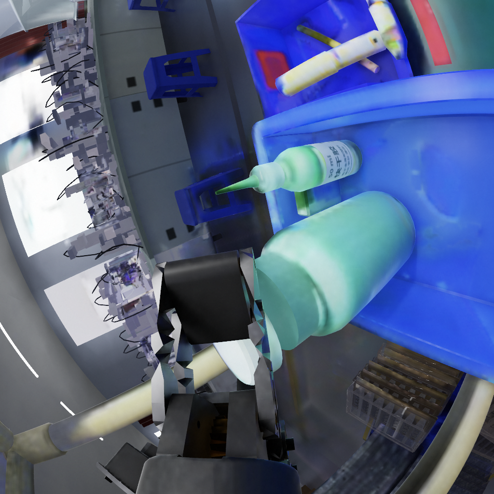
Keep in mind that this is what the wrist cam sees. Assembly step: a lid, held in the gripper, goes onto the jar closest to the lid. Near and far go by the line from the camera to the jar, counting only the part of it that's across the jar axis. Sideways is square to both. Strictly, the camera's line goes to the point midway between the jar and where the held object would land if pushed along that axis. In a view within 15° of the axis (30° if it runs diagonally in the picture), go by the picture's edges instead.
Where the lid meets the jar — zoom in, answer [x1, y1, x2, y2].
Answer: [150, 210, 350, 410]
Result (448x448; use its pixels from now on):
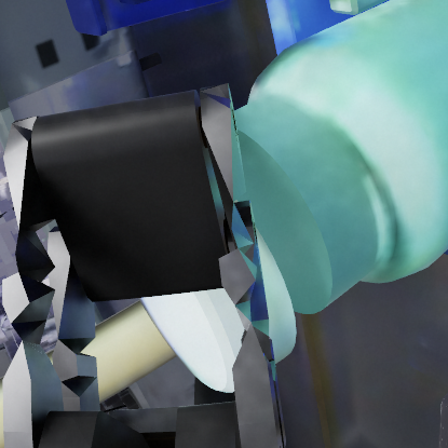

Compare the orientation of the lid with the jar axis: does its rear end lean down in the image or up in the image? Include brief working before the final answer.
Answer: Leading end at [219, 260]
10 mm back along its center line: [189, 276]
If it were straight, that would be at [189, 278]
The difference has a component of 1.2 px up in the image
At about 3.58 px/mm, that's 1.2 / 3.58 = 0.3 mm
Its rear end leans asin(0.3 / 10) = 2° that way, so its leading end points down in the image
=> up

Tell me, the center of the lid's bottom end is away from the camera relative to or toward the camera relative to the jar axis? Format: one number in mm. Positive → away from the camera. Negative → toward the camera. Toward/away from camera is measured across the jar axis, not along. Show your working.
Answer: Leading end at [219, 260], jar at [254, 223]
Gap along the axis ≈ 11.2 mm
Pushed straight on, it lands at [250, 241]
Its miss has a component of 13.2 px away from the camera
Scale that way ≈ 1.37 px/mm
Offset = 13.2 / 1.37 = 9.6 mm
=> +9.6
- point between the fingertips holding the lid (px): [210, 225]
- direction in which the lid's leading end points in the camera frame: [0.82, -0.34, 0.46]
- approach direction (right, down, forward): [0.81, -0.38, 0.46]
